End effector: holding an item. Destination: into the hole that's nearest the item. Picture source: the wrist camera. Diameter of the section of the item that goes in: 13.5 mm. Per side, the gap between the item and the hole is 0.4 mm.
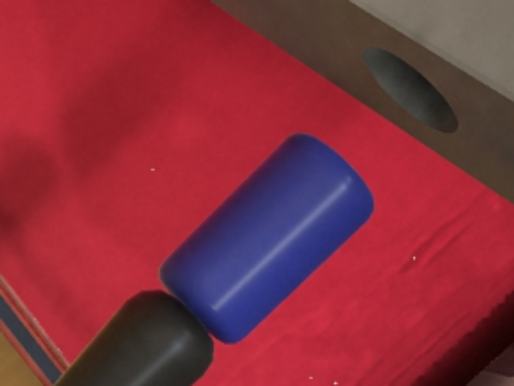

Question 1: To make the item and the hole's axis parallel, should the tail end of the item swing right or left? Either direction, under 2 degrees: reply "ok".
ok
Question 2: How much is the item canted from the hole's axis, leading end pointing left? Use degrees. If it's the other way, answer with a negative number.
-1
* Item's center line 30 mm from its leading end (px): (153, 351)
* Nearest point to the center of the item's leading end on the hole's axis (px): (332, 170)
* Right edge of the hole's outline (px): (455, 131)
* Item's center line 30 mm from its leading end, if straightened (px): (156, 353)
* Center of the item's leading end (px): (338, 166)
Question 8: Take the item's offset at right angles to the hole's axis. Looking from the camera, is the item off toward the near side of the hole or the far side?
Near side
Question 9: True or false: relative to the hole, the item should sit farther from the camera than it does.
True
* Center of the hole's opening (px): (409, 90)
